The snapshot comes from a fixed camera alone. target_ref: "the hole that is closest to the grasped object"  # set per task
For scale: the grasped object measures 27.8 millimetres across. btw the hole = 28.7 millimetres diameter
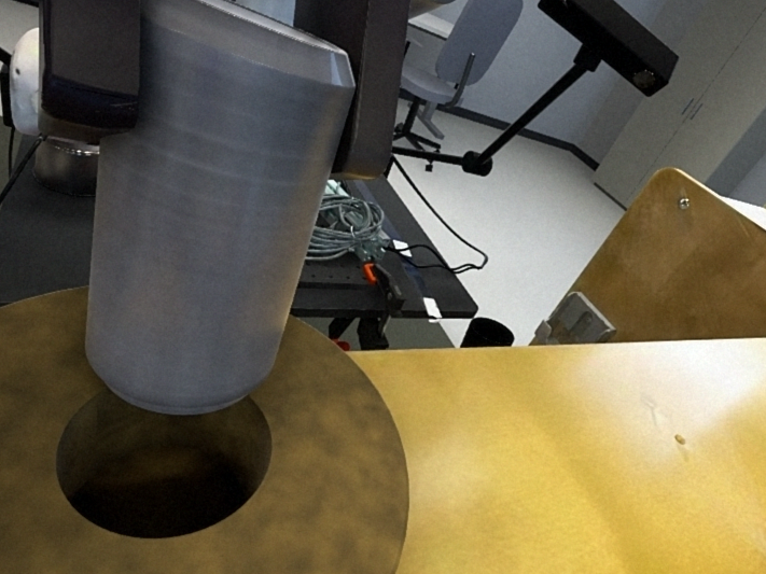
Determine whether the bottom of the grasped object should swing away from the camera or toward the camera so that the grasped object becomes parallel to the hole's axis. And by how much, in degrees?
away, 8 deg
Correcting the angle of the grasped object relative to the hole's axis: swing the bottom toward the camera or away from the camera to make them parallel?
away
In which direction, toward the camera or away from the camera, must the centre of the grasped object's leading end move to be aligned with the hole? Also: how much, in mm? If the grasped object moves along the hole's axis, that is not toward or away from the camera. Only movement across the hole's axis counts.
toward, 13.3 mm
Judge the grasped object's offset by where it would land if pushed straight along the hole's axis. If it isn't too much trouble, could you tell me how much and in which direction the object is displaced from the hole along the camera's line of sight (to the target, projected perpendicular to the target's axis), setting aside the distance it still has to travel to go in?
13.3 mm away from the camera
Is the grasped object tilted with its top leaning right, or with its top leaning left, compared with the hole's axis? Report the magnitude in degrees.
0 deg
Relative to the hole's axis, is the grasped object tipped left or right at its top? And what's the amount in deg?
0 deg
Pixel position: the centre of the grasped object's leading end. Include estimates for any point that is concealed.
(184, 363)
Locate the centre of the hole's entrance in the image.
(174, 442)
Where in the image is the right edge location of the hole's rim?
(272, 446)
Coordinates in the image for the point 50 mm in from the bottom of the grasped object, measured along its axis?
(244, 47)
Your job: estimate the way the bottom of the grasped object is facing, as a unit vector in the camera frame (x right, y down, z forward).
[-0.36, 0.83, 0.43]
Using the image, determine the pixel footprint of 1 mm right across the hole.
7.3
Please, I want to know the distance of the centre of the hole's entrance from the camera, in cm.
8.4 cm
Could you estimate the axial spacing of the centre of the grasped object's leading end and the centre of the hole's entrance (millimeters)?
2.9 mm
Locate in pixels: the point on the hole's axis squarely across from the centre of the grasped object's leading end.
(176, 431)
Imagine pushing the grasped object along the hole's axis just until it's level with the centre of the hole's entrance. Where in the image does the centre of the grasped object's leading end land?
(182, 375)
